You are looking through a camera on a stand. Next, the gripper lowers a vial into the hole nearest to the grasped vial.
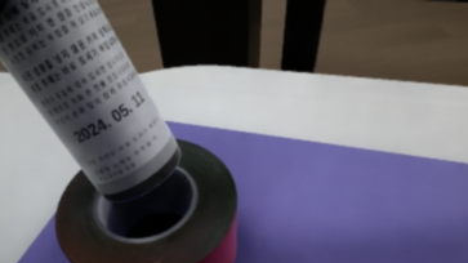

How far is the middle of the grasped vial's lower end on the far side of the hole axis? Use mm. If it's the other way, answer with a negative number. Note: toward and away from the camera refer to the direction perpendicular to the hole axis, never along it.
0
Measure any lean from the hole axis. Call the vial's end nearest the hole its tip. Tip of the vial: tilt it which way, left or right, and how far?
15° to the left
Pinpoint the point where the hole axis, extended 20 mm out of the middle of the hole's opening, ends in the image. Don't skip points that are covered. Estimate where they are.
(127,144)
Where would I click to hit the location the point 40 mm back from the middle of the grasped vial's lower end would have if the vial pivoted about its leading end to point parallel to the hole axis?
(98,23)
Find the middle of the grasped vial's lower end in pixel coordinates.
(143,175)
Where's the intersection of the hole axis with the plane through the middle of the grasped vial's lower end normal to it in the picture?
(138,178)
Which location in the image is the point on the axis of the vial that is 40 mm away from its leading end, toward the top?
(48,29)
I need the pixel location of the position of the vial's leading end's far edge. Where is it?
(142,159)
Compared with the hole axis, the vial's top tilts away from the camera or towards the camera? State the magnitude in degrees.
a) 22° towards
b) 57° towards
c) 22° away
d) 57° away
c
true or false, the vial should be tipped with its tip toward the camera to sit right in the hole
false
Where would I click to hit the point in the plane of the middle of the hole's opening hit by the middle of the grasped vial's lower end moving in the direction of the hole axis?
(149,194)
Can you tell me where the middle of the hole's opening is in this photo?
(144,197)
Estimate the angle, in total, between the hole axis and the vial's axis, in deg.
26°
